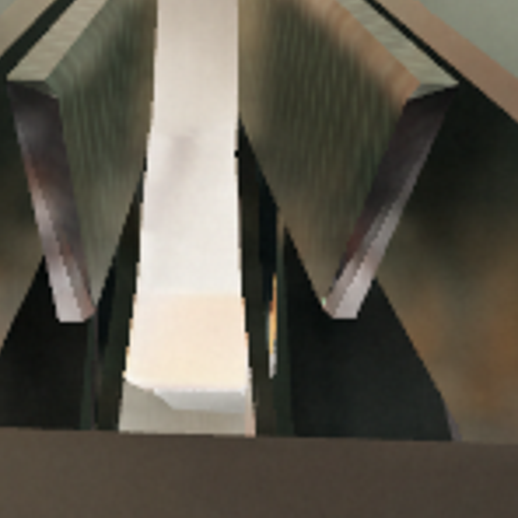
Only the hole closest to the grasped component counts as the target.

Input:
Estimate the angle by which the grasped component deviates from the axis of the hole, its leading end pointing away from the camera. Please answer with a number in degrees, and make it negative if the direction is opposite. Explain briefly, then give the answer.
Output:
If it were straight, the grasped component would be seen about 17° from end-on
It's seen about 24° from end-on
Its tail end leans 24 - 17 = 7° farther from the camera, so its leading end points closer to the camera
Answer: -7
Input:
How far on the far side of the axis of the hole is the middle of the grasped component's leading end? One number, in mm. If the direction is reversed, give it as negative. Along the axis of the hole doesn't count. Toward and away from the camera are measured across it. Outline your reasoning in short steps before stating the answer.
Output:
Leading end at (192, 365), hole at (236, 382)
Gap along the axis ≈ 5.0 mm
Pushed straight in, it lands at (191, 387)
Its miss has a component of 8.2 px closer to the camera
Scale that way ≈ 14.33 px/mm
Offset = 8.2 / 14.33 = 0.6 mm
Answer: -0.6
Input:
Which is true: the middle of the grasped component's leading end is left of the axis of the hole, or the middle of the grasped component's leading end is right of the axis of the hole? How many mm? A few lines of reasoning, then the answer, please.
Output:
Leading end at (192, 365), hole at (236, 382)
Gap along the axis ≈ 5.0 mm
Pushed straight in, it lands at (191, 387)
Its miss has a component of 44.7 px left
Scale that way ≈ 14.73 px/mm
Offset = 44.7 / 14.73 = 3.0 mm
Answer: 3.0 mm left
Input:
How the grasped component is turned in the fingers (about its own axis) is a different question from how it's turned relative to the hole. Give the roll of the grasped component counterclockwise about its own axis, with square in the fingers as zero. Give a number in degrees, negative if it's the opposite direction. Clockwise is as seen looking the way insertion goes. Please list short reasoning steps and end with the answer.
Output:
Across its leading end, its midline runs from (115, 364) to (268, 365)
Square in the fingers, that would run from (115, 362) to (268, 367)
So it's rolled about 2° counterclockwise
Answer: +2
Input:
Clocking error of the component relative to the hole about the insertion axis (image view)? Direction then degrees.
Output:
CCW 4 deg
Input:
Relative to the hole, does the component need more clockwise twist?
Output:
Yes.
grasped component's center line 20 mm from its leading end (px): (199, 225)
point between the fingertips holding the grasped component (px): (202, 69)
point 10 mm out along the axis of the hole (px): (241, 335)
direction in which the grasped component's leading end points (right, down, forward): [-0.04, 0.55, 0.83]
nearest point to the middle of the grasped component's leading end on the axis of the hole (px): (238, 360)
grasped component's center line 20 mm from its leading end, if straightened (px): (196, 259)
